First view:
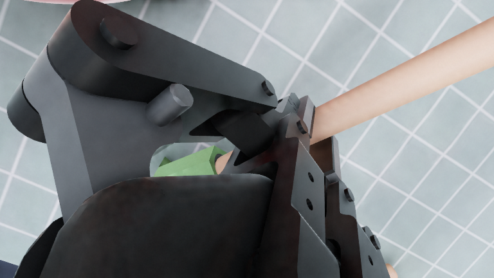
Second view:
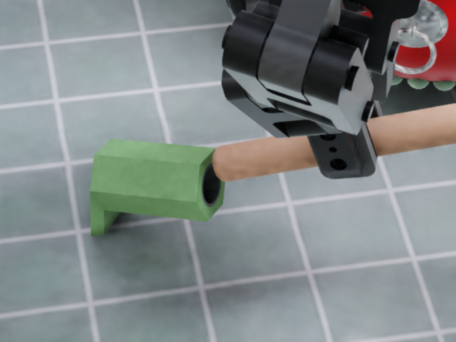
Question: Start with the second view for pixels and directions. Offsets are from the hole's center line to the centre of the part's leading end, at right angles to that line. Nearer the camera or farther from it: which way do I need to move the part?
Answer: Farther from it.

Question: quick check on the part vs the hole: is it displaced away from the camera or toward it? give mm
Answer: toward the camera, 5.5 mm

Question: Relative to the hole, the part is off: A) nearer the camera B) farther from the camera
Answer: A

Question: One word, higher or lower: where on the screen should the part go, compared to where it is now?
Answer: lower

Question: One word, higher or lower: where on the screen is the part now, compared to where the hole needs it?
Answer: higher

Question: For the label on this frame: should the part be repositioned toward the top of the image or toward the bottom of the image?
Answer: Bottom

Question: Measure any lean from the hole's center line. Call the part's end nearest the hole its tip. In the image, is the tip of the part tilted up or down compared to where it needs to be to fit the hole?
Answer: down
